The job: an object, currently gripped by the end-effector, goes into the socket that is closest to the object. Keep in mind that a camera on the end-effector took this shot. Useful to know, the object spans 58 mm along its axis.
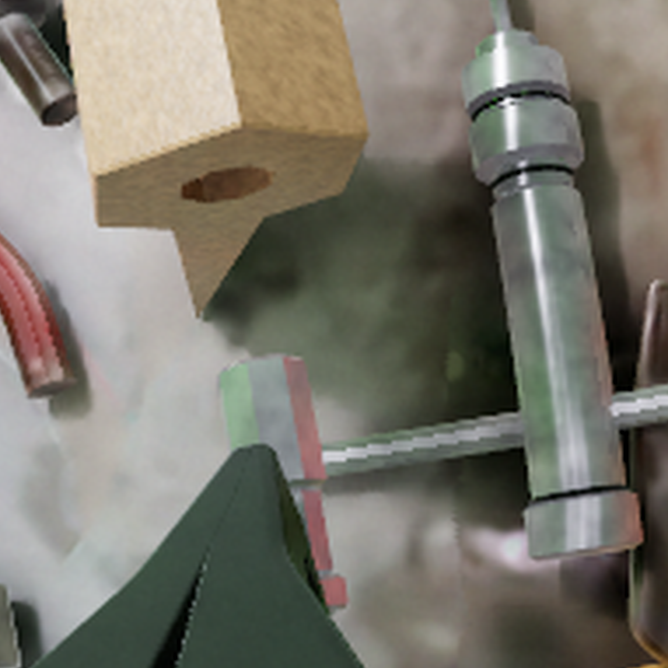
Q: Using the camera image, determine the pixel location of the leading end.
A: x=259, y=366
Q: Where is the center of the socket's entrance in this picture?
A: x=227, y=185
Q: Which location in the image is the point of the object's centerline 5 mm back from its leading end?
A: x=265, y=402
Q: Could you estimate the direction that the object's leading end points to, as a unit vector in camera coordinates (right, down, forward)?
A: [-0.14, -0.91, 0.38]
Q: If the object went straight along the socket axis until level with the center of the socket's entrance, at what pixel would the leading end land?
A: x=228, y=194
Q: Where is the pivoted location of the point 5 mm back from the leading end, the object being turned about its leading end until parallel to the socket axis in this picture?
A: x=265, y=403
